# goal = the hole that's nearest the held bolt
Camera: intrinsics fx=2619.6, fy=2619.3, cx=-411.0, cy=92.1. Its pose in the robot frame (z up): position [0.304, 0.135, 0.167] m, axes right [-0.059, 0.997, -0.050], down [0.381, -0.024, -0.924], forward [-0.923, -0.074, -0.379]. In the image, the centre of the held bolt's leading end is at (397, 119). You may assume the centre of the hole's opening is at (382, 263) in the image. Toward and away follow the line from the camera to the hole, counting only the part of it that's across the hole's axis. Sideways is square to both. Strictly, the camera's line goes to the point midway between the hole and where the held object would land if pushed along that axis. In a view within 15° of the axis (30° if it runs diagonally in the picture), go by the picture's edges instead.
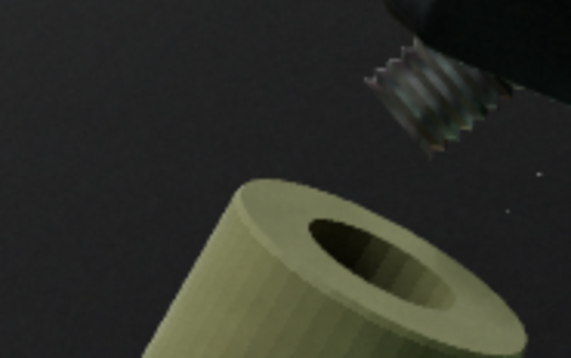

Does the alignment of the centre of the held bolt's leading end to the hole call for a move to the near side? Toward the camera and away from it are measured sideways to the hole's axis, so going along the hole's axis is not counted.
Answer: yes

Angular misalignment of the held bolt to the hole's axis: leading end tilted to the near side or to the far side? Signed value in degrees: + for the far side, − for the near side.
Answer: -13

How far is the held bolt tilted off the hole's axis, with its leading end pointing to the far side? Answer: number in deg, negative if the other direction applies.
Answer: -13

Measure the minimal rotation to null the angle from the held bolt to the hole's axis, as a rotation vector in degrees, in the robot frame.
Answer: [25, 3, -1]

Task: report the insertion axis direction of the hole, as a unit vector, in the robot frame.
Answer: [0.02, -0.43, -0.90]

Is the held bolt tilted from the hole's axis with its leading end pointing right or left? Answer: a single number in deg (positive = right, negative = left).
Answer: -21

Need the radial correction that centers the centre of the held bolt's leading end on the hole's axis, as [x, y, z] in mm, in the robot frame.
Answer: [9.3, 0.8, -0.2]

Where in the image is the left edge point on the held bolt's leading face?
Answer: (362, 78)

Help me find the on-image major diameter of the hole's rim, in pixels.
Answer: 169 px

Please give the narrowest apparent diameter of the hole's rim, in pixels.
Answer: 46 px

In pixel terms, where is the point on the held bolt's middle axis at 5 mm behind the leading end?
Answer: (451, 77)

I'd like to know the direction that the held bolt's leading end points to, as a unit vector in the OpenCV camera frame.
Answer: [-0.74, 0.63, 0.23]

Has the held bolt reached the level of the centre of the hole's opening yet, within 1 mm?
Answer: no

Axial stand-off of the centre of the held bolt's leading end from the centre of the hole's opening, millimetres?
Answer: 8 mm

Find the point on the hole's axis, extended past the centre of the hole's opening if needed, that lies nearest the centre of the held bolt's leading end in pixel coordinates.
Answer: (437, 171)

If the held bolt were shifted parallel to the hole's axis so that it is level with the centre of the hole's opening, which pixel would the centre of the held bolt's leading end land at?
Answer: (345, 208)

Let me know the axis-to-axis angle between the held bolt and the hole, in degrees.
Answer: 25 degrees
